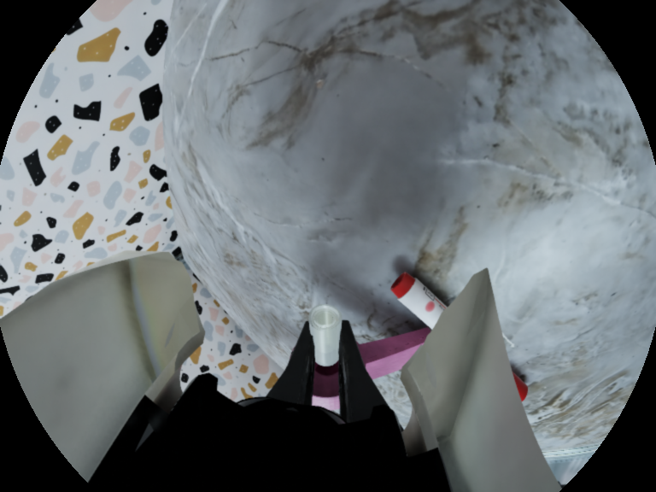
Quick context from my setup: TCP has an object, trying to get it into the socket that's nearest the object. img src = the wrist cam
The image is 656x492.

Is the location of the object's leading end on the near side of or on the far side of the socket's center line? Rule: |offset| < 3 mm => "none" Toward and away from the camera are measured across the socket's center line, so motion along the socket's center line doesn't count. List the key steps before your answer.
Leading end at [326, 354], socket at [327, 361]
Gap along the axis ≈ 15.1 mm
Pushed straight in, it lands at [327, 363]
Its miss has a component of 2.2 px to the near side
Scale that way ≈ 1.46 px/mm
Offset = 2.2 / 1.46 = 1.5 mm
Final answer: none
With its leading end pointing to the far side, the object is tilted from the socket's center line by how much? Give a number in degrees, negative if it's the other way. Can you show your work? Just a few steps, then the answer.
Leading end at [326, 354]
30 mm back along its center line: [325, 324]
If it were straight, that would be at [323, 328]
The difference has a component of 4.5 px to the far side
At about 1.87 px/mm, that's 4.5 / 1.87 = 2.4 mm
Its back end leans asin(2.4 / 30) = 5° that way, so its leading end points to the near side
Final answer: -5
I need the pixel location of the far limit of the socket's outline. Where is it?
[325, 348]
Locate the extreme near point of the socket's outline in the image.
[328, 375]
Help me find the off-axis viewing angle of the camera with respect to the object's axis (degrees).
28°
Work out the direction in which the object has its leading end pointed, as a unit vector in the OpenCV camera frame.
[0.01, 0.82, 0.58]
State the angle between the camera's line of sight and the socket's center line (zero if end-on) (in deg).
22°
